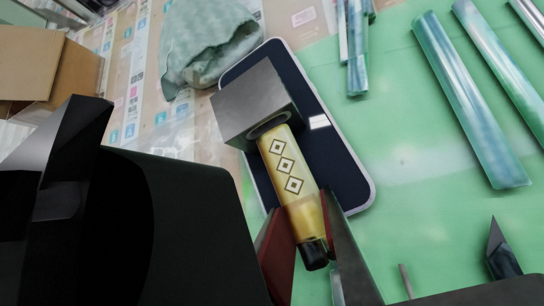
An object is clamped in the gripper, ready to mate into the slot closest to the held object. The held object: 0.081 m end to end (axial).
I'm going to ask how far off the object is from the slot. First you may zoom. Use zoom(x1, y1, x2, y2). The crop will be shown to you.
zoom(170, 70, 370, 270)
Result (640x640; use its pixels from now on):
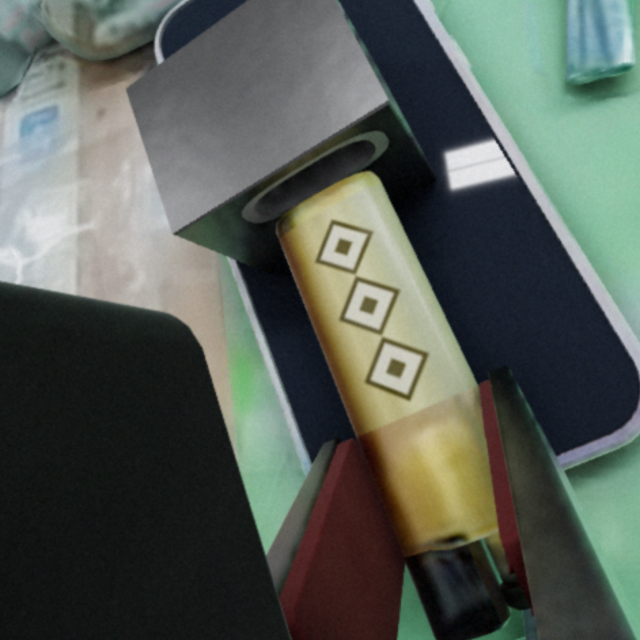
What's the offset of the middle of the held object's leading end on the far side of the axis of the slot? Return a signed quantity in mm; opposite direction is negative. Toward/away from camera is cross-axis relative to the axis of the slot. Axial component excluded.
6
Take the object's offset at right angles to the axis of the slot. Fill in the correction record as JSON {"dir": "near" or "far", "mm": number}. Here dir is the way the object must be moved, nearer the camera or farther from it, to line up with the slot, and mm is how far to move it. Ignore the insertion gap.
{"dir": "near", "mm": 6}
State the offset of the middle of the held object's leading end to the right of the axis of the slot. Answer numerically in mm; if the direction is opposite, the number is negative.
0
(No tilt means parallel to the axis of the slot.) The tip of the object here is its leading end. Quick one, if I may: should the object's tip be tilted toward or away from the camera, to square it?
Away
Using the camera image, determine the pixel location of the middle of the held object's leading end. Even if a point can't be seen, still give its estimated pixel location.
[323, 198]
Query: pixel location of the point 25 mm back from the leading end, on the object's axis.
[370, 307]
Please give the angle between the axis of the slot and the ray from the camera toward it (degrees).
61
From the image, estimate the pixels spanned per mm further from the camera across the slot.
2.5
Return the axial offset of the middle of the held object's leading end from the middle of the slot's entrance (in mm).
2
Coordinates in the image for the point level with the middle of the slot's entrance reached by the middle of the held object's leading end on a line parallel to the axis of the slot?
[320, 191]
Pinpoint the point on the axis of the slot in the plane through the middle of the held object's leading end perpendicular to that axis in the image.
[317, 186]
